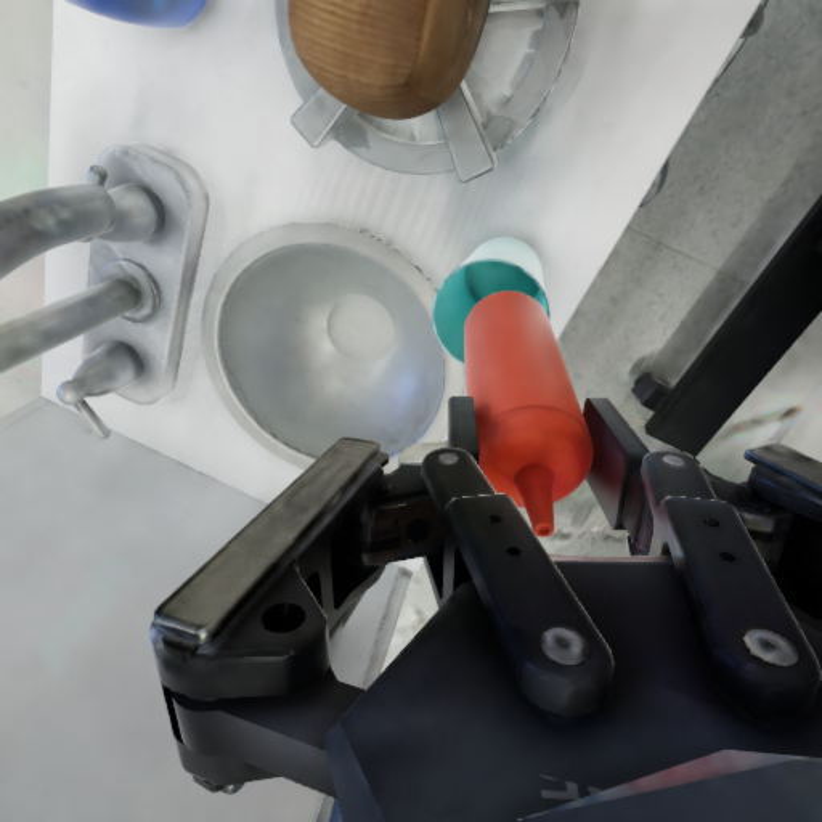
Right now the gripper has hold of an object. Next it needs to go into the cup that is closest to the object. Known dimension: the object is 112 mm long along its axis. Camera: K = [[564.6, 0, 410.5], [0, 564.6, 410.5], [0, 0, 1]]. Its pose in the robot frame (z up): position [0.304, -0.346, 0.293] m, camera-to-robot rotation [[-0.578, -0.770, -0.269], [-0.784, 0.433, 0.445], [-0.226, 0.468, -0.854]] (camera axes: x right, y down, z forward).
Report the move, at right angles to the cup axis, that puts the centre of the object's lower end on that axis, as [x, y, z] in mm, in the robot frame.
[6.4, 4.5, 0.0]

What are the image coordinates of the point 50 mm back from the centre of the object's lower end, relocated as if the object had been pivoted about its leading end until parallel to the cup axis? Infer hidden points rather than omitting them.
(493,381)

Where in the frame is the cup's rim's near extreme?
(504,262)

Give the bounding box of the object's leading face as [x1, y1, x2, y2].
[463, 289, 548, 366]

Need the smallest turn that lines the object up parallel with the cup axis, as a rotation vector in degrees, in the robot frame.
[-5, 10, 0]

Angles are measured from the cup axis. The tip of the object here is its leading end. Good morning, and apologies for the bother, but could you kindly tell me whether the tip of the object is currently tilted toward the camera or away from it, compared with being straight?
Toward

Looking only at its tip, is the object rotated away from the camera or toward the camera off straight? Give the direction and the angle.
Toward the camera, 3°

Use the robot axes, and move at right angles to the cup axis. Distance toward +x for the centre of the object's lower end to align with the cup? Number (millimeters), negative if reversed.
6.4

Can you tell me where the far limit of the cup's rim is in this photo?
(475,367)

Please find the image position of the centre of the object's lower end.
(506,329)

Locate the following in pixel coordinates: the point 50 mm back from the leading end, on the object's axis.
(518,394)

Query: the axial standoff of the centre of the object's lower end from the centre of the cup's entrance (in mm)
5.1 mm
